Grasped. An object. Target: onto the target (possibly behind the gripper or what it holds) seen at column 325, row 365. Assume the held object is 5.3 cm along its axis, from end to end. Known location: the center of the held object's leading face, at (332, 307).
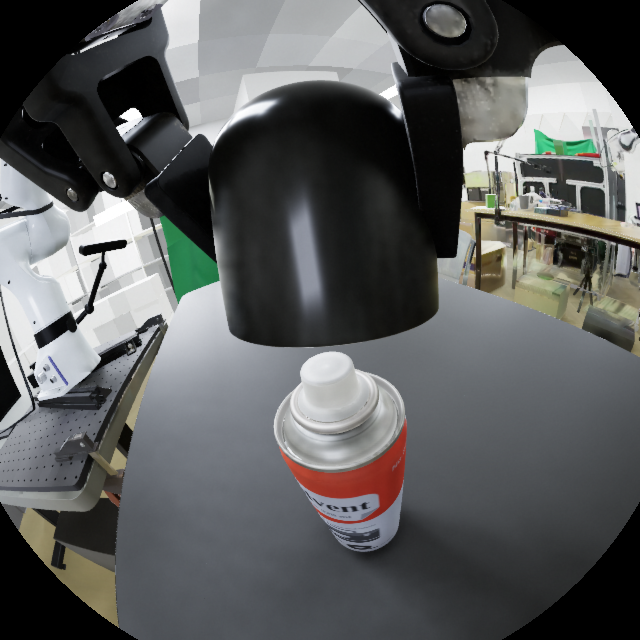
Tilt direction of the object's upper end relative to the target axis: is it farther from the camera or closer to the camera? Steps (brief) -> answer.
If it were straight, the object would be seen about 67° from end-on
It's seen about 77° from end-on
Its upper end leans 77 - 67 = 10° farther from the camera, so its leading end points closer to the camera
Answer: farther

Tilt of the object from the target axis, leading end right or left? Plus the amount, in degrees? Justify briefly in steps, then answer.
Leading end at (332, 307)
50 mm back along its center line: (309, 119)
If it were straight, that would be at (287, 108)
The difference has a component of 21.5 px right
At about 4.19 px/mm, that's 21.5 / 4.19 = 5.1 mm
Its upper end leans asin(5.1 / 50) = 6° that way, so its leading end points left
Answer: left, 6°

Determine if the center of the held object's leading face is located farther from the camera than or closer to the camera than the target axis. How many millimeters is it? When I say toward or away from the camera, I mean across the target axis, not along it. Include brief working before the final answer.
Leading end at (332, 307), target at (325, 365)
Gap along the axis ≈ 23.1 mm
Pushed straight on, it lands at (346, 377)
Its miss has a component of 16.4 px closer to the camera
Scale that way ≈ 1.95 px/mm
Offset = 16.4 / 1.95 = 8.4 mm
Answer: closer, 8.4 mm

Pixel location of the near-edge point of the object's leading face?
(351, 344)

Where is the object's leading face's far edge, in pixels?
(324, 291)

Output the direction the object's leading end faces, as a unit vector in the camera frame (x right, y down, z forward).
[0.12, 0.95, 0.27]
